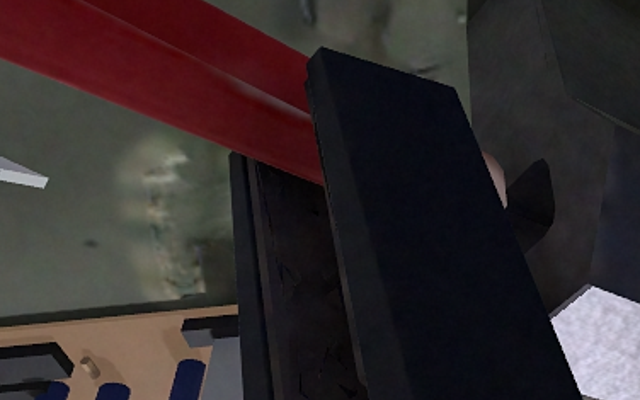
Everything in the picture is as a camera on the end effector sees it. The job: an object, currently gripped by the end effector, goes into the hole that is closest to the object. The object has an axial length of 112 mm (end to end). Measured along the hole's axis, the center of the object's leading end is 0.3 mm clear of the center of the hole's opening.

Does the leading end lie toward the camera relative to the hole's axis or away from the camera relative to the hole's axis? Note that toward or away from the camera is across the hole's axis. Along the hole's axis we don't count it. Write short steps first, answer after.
Leading end at [496, 201], hole at [522, 213]
Gap along the axis ≈ 0.3 mm
Pushed straight in, it lands at [497, 202]
Its miss has a component of 26.8 px away from the camera
Scale that way ≈ 2.98 px/mm
Offset = 26.8 / 2.98 = 9.0 mm
=> away
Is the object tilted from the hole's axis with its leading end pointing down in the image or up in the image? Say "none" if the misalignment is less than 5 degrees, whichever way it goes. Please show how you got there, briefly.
Leading end at [496, 201]
50 mm back along its center line: [222, 80]
If it were straight, that would be at [218, 87]
The difference has a component of 8.7 px up in the image
At about 6.93 px/mm, that's 8.7 / 6.93 = 1.3 mm
Its tail end leans asin(1.3 / 50) = 1° that way, so its leading end points down in the image
=> none
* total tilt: 1 degree
